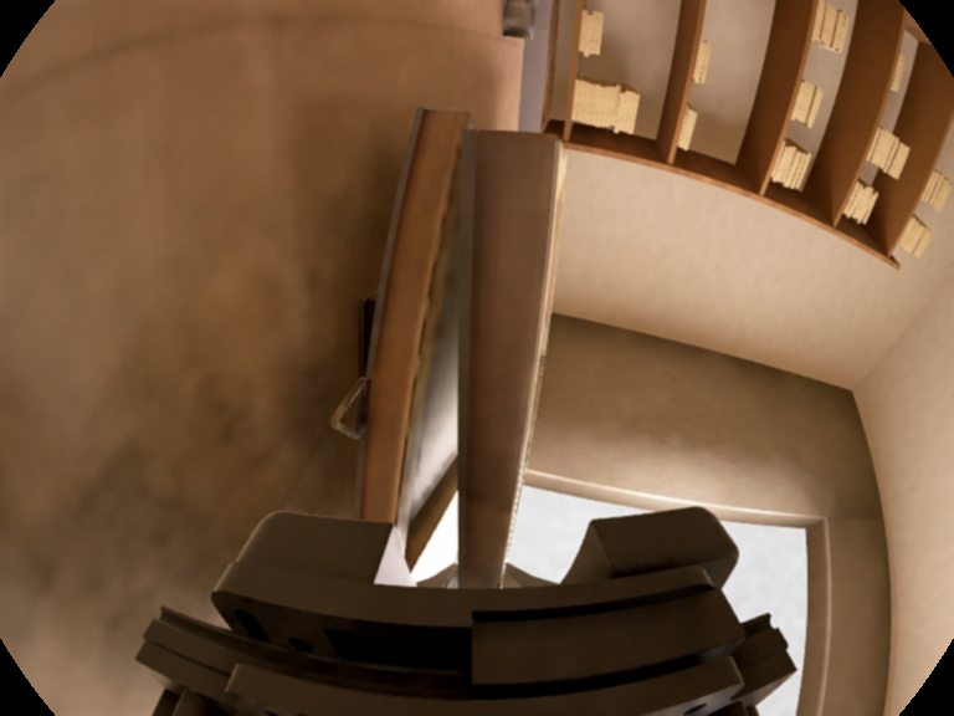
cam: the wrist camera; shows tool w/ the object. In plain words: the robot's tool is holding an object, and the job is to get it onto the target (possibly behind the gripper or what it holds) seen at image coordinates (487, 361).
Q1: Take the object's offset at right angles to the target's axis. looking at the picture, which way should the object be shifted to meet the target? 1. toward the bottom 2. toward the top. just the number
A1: 1
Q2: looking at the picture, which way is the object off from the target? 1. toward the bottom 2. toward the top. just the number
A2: 2
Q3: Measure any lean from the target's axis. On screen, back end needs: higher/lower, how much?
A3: Lower, 4°
